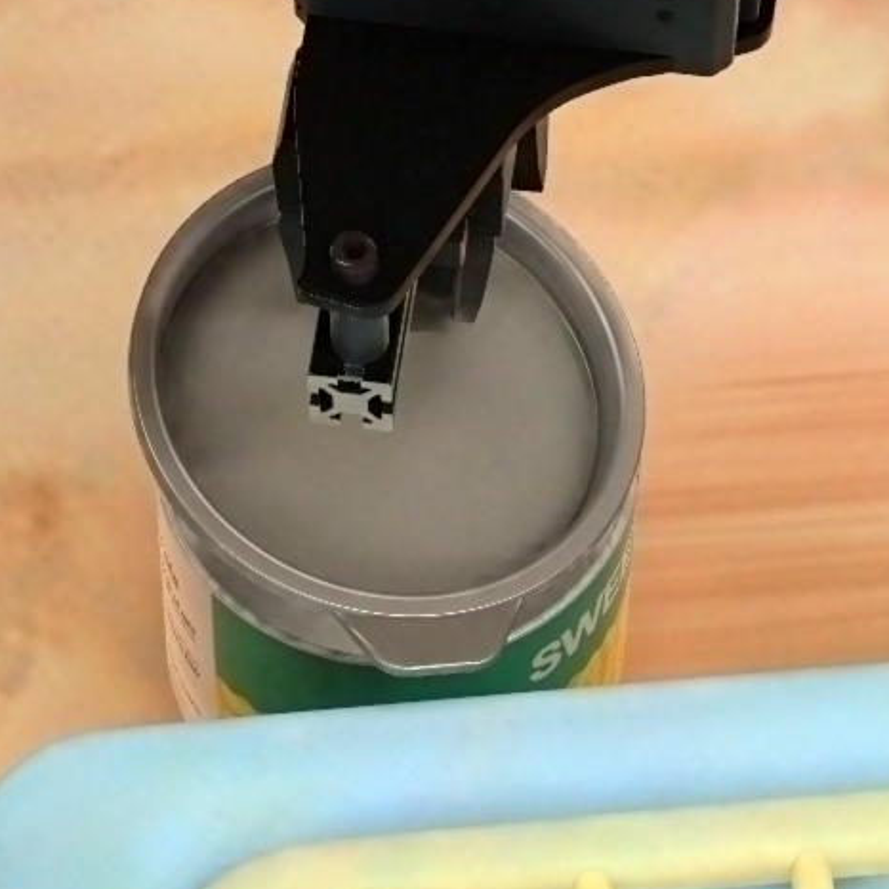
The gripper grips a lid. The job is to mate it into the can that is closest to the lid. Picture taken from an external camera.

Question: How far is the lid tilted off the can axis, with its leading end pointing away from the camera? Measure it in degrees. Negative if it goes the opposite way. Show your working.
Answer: Leading end at (376, 411)
10 mm back along its center line: (392, 373)
If it were straight, that would be at (376, 370)
The difference has a component of 1.5 px nearer to the camera
At about 7.47 px/mm, that's 1.5 / 7.47 = 0.2 mm
Its upper end leans asin(0.2 / 10) = 1° that way, so its leading end points further from the camera
Answer: 1

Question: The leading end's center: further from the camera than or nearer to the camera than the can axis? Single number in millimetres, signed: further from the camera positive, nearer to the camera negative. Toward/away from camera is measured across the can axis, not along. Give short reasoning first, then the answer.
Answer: Leading end at (376, 411), can at (397, 447)
Gap along the axis ≈ 25.9 mm
Pushed straight in, it lands at (375, 512)
Its miss has a component of 65.0 px nearer to the camera
Scale that way ≈ 7.19 px/mm
Offset = 65.0 / 7.19 = 9.0 mm
Answer: -9.0

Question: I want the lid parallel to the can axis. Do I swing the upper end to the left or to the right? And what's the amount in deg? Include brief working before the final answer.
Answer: Leading end at (376, 411)
10 mm back along its center line: (392, 373)
If it were straight, that would be at (376, 370)
The difference has a component of 16.6 px to the right
At about 8.54 px/mm, that's 16.6 / 8.54 = 1.9 mm
Its upper end leans asin(1.9 / 10) = 11° that way, so its leading end points to the left
Answer: 11° left
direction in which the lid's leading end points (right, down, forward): [-0.25, 0.45, 0.86]
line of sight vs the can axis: 28°
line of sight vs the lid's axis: 29°
